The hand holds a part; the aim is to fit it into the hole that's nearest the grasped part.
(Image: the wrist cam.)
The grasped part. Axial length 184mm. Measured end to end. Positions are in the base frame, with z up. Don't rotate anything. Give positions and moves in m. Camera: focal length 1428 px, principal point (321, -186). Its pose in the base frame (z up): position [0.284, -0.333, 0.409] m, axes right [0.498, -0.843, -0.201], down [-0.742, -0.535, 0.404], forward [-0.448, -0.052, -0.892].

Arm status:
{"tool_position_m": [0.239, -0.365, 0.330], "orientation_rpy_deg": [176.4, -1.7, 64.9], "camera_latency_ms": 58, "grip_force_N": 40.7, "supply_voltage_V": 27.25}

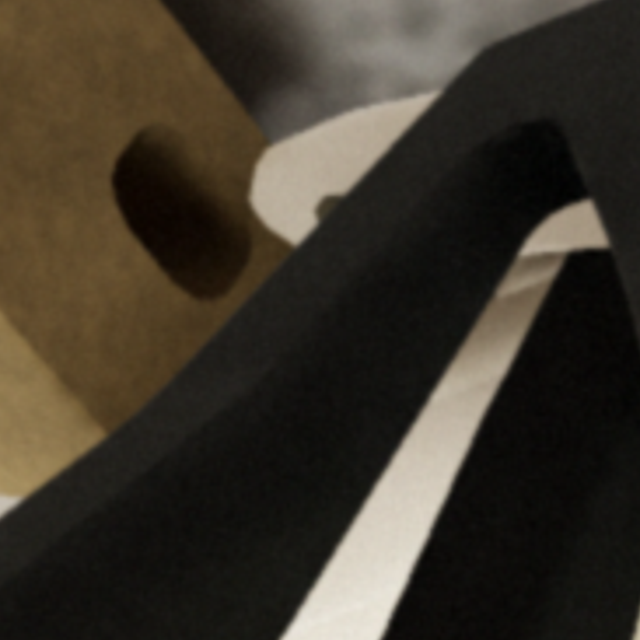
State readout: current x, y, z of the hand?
[0.239, -0.365, 0.330]
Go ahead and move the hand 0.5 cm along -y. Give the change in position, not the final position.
[0.000, -0.005, 0.000]
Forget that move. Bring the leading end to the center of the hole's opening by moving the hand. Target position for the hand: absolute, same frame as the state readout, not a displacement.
[0.235, -0.360, 0.332]
